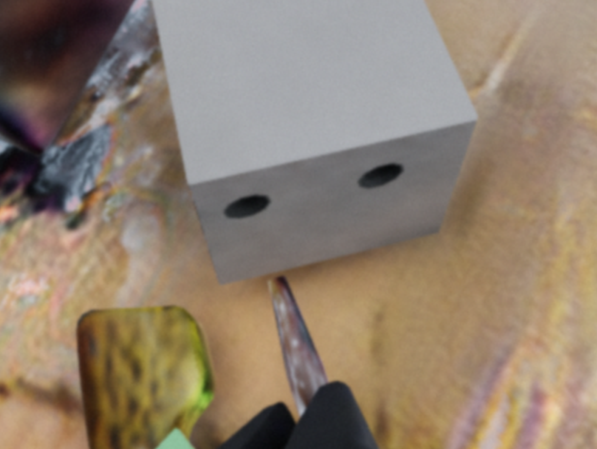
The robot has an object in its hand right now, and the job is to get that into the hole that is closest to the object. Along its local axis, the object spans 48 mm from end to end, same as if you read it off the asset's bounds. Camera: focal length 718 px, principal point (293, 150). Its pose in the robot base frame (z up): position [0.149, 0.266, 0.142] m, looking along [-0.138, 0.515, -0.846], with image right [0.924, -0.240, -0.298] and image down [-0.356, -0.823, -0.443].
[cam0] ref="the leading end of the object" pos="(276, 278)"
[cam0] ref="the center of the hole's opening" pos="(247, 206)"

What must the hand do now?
Swing the object's back end 3 degrees left and 3 degrees closer to the camera, pivoting on its leading end. Move the object 2 mm left and 2 mm farther from the camera. Then slide it straight in.
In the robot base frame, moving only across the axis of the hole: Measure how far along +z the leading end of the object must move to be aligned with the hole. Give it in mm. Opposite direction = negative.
-2
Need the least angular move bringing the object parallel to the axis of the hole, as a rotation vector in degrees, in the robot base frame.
[-4, 0, -2]
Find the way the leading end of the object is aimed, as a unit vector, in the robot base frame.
[-0.04, 1.00, 0.06]
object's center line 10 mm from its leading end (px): (296, 342)
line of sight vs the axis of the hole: 62 degrees
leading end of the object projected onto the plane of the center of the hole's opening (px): (256, 198)
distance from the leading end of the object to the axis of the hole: 3 mm
